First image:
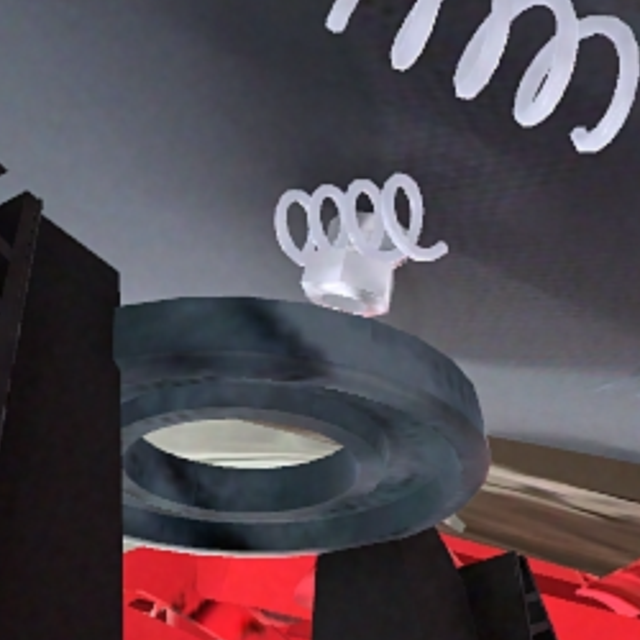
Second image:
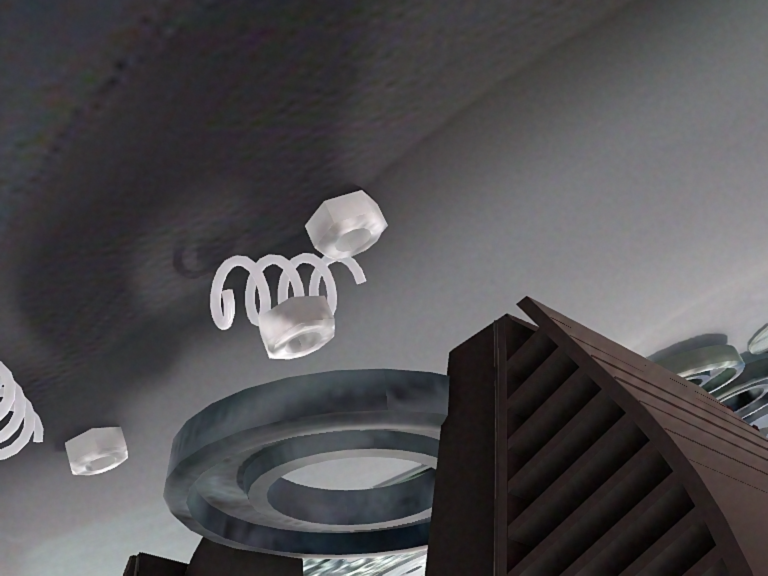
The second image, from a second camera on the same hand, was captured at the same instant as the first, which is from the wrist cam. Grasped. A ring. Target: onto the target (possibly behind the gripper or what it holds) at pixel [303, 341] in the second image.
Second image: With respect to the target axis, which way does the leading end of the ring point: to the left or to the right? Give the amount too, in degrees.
right, 18°

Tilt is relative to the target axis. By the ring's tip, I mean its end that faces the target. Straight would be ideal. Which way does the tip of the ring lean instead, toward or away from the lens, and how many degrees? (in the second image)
Away from the lens, 8°

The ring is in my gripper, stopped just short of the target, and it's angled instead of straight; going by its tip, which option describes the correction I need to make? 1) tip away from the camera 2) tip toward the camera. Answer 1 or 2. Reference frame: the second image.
2

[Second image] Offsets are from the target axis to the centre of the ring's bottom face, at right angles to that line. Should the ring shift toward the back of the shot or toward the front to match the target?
Toward the front

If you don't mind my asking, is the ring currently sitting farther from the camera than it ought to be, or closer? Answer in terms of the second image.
farther

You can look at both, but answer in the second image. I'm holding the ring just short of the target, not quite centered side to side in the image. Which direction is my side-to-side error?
Rightward.

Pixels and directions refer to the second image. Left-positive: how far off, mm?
-1 mm

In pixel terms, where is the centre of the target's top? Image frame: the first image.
(345, 303)

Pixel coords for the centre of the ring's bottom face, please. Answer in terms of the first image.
(245, 422)

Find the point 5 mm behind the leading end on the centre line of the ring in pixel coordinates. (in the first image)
(241, 470)

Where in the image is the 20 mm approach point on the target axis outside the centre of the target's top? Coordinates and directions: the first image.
(302, 494)

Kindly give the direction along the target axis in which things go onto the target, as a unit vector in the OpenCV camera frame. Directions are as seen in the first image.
[0.22, -0.90, 0.38]

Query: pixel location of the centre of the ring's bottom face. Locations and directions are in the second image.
(356, 456)

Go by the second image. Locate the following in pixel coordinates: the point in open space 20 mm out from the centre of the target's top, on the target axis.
(361, 483)

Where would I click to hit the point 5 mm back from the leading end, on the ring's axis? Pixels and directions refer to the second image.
(358, 493)

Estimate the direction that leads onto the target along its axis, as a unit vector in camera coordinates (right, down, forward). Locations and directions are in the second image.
[-0.38, -0.82, 0.43]

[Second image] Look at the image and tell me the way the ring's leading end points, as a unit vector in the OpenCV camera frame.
[-0.06, -0.83, 0.55]

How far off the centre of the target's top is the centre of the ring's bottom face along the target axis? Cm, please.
1.5 cm

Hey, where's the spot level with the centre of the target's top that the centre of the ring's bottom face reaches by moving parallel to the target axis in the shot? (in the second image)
(316, 359)

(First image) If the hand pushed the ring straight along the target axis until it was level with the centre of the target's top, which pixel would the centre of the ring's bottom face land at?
(280, 286)

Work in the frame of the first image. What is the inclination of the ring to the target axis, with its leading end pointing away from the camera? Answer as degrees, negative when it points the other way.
17

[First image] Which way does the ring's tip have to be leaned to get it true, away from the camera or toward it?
Toward
